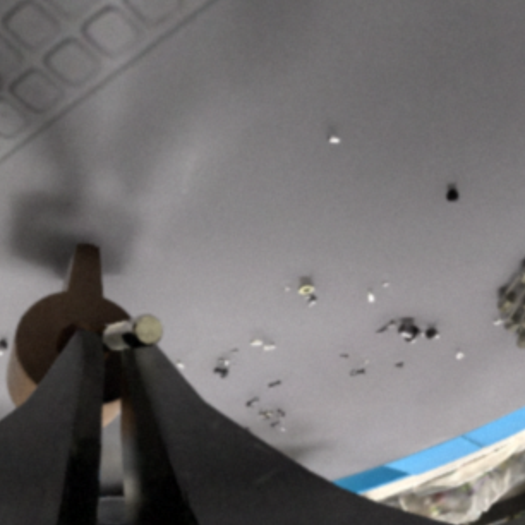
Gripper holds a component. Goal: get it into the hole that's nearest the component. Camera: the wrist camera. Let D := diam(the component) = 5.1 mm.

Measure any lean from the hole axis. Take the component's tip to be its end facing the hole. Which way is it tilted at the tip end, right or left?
left

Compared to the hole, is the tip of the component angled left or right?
Left.

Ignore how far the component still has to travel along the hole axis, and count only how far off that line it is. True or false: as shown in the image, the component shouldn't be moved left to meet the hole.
False

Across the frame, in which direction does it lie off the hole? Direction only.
right

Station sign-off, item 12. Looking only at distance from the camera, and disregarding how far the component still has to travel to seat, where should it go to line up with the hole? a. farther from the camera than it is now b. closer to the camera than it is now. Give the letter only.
a

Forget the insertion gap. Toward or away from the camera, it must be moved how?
Away from the camera

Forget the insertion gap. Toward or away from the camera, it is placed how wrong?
Too much toward the camera

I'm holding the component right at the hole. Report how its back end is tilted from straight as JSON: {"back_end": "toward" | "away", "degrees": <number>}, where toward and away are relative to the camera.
{"back_end": "toward", "degrees": 19.1}

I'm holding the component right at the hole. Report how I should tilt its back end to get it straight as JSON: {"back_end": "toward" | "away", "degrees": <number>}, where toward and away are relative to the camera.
{"back_end": "away", "degrees": 19.1}

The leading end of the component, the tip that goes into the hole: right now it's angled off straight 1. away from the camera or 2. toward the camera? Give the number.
1
